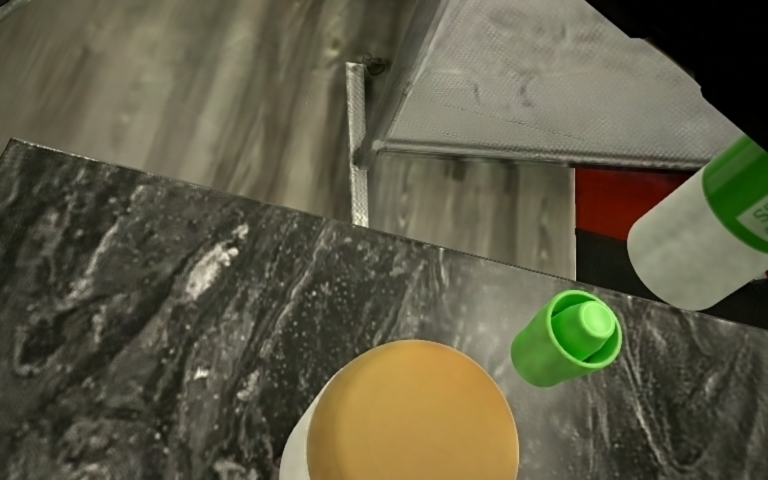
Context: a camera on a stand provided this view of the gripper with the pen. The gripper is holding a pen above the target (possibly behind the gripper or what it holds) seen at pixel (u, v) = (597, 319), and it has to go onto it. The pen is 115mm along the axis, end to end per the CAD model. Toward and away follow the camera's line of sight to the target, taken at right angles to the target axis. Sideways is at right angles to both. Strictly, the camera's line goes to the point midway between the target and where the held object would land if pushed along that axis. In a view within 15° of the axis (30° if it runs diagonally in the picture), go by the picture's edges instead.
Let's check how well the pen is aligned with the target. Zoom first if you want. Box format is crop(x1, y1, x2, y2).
crop(378, 90, 768, 480)
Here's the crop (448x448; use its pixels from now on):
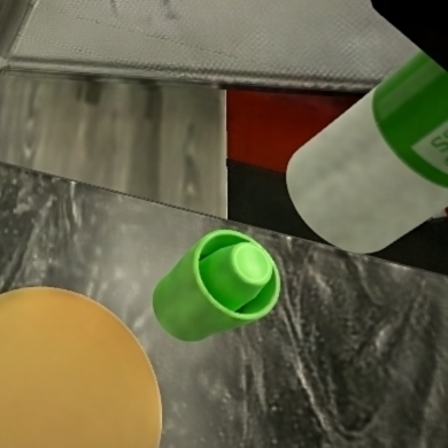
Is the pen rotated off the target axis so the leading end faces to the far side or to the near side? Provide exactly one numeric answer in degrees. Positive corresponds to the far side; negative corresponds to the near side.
-3
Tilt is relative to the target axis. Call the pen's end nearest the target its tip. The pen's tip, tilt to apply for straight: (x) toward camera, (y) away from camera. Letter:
y
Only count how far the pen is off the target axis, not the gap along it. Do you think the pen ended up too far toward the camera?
Yes
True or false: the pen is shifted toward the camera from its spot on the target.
True
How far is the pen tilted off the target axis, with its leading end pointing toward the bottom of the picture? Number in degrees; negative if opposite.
2
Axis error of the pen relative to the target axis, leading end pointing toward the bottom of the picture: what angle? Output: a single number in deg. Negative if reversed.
2
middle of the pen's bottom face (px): (338, 198)
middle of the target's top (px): (252, 263)
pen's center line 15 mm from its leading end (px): (413, 144)
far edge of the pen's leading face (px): (373, 176)
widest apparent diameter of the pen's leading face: 130 px
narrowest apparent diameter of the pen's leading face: 84 px
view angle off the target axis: 39°
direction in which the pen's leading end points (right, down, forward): [-0.28, 0.50, 0.82]
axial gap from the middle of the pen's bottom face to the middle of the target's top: 32.6 mm
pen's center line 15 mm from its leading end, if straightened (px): (412, 150)
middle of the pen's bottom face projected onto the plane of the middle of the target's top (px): (227, 271)
